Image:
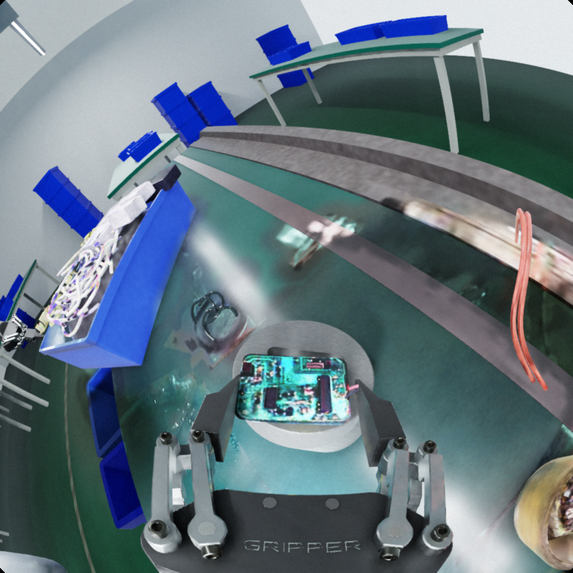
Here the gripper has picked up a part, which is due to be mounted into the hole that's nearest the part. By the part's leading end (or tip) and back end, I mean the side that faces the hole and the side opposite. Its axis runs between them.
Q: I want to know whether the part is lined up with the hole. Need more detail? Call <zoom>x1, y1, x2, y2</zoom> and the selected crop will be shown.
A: <zoom>180, 320, 390, 530</zoom>
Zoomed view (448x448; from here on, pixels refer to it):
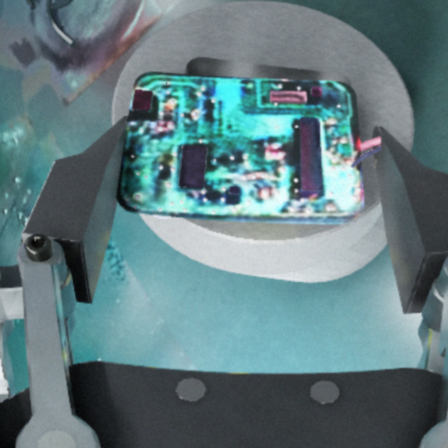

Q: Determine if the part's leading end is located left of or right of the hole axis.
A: Left
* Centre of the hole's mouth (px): [265, 103]
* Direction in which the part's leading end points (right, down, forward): [-0.02, 0.73, 0.68]
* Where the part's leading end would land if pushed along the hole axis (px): [242, 191]
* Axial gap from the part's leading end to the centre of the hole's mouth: 7.2 mm

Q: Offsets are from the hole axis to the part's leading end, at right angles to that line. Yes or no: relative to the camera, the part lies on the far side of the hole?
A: No

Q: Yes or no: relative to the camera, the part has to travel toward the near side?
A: No

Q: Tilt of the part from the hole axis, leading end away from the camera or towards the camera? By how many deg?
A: Away, 6.9°

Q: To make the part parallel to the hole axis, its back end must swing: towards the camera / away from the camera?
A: Away
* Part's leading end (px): [243, 179]
